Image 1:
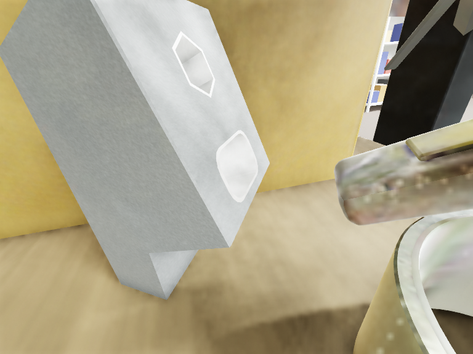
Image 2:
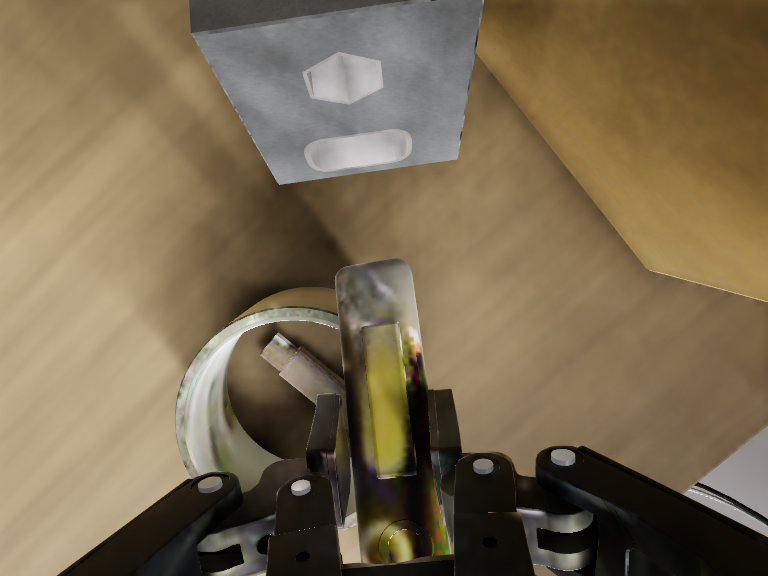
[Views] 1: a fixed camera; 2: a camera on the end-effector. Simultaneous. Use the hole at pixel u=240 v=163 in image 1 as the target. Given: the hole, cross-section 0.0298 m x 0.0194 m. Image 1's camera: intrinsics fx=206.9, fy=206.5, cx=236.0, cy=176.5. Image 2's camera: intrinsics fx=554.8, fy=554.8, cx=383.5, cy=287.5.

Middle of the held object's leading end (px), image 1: x=338, y=192
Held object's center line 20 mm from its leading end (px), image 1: x=408, y=176
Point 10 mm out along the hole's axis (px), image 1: x=263, y=156
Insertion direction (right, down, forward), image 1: [-0.85, 0.22, 0.47]
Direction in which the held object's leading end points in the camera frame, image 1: [-0.81, 0.29, 0.50]
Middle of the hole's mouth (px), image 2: x=358, y=151
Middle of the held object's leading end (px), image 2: x=372, y=265
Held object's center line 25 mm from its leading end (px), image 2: x=380, y=338
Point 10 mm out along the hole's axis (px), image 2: x=362, y=181
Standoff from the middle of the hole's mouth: 31 mm
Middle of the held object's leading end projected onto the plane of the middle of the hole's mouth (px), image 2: x=361, y=179
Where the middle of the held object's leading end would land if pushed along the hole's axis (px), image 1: x=258, y=206
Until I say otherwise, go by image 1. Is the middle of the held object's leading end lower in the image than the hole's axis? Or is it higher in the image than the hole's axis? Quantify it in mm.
19 mm lower
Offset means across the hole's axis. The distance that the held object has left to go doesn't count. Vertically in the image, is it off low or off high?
Low
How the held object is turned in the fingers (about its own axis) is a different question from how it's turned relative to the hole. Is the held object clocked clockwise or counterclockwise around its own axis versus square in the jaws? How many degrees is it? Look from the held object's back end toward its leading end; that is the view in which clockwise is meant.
7° counterclockwise
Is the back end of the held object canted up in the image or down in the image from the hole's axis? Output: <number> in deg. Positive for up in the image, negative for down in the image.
4
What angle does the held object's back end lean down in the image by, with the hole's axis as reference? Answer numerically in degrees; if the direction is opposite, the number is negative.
-4
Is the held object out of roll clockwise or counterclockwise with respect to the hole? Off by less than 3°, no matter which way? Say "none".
Counterclockwise
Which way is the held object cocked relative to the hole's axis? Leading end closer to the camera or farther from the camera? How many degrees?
3° farther
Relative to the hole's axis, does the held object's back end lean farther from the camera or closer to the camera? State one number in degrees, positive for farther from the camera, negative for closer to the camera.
-3
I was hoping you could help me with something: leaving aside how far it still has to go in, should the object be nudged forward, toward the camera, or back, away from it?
forward
